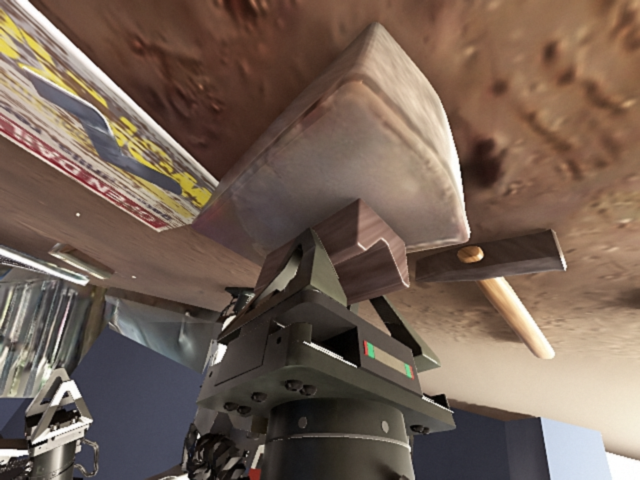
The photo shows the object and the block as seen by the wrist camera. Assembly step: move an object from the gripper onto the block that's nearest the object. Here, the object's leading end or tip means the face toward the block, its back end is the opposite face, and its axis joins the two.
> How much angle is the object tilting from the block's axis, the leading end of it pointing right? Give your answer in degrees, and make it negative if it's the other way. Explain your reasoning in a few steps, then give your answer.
Leading end at [329, 248]
10 mm back along its center line: [327, 258]
If it were straight, that would be at [326, 259]
The difference has a component of 1.1 px right
At about 1.31 px/mm, that's 1.1 / 1.31 = 0.8 mm
Its back end leans asin(0.8 / 10) = 5° that way, so its leading end points left
So: -5

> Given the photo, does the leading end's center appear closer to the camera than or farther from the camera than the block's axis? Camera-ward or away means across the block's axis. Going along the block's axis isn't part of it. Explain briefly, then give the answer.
Leading end at [329, 248], block at [300, 233]
Gap along the axis ≈ 11.5 mm
Pushed straight on, it lands at [332, 236]
Its miss has a component of 8.1 px closer to the camera
Scale that way ≈ 0.62 px/mm
Offset = 8.1 / 0.62 = 13.1 mm
So: Closer

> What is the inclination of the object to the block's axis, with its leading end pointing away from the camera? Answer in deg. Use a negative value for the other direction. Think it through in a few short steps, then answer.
Leading end at [329, 248]
10 mm back along its center line: [327, 258]
If it were straight, that would be at [326, 259]
The difference has a component of 1.1 px closer to the camera
At about 0.59 px/mm, that's 1.1 / 0.59 = 1.9 mm
Its back end leans asin(1.9 / 10) = 11° that way, so its leading end points farther from the camera
So: 11

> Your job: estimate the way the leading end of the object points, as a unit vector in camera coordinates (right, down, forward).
[0.15, -0.74, 0.65]
